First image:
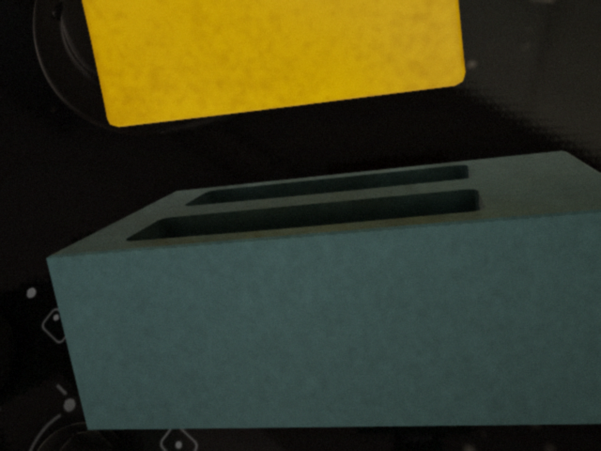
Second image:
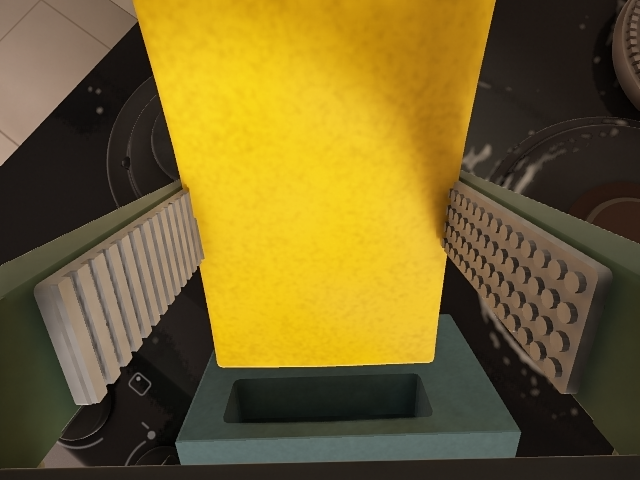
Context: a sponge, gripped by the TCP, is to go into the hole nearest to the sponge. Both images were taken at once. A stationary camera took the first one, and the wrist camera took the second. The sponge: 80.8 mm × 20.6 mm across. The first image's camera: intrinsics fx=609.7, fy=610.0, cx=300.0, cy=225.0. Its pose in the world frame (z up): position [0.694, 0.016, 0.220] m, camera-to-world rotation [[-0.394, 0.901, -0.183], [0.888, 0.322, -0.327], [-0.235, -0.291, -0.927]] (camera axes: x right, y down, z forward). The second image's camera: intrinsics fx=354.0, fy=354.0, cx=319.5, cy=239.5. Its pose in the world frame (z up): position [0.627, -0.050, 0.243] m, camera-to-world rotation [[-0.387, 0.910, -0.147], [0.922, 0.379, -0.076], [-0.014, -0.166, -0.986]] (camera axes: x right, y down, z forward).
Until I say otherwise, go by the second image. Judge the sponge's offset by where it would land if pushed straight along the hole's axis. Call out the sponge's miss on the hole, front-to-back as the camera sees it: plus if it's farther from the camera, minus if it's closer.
-2 mm
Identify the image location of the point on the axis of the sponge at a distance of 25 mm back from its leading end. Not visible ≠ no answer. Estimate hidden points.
[323, 297]
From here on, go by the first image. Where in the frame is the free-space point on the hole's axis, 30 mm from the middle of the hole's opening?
[283, 90]
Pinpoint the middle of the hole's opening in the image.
[301, 215]
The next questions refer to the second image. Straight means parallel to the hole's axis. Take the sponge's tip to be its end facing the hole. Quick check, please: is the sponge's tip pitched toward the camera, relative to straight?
No
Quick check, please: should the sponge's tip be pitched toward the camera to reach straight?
Yes
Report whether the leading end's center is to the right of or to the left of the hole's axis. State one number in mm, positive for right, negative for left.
0
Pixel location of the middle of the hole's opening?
[327, 397]
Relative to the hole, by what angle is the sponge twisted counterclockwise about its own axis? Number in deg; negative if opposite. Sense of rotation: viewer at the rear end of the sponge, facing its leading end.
0
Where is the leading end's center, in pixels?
[325, 348]
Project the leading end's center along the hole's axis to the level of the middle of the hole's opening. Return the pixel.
[327, 400]
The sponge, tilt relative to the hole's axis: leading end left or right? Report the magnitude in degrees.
0°
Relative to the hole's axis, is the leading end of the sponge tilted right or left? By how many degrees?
0°
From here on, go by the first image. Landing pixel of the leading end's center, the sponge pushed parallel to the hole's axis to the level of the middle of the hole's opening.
[299, 217]
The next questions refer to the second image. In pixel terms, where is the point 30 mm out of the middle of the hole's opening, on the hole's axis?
[324, 339]
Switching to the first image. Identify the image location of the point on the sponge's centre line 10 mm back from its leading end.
[276, 57]
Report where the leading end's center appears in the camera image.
[283, 102]
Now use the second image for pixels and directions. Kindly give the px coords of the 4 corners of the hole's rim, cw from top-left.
[234, 379], [418, 373], [435, 418], [220, 425]
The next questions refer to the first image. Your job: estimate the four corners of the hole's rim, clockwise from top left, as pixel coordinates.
[119, 242], [161, 218], [477, 188], [486, 211]
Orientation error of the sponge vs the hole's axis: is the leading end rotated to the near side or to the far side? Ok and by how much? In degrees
Far side, 6°
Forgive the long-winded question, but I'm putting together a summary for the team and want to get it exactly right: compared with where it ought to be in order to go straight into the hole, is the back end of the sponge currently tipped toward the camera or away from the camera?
Toward
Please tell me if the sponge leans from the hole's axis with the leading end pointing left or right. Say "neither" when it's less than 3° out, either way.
neither
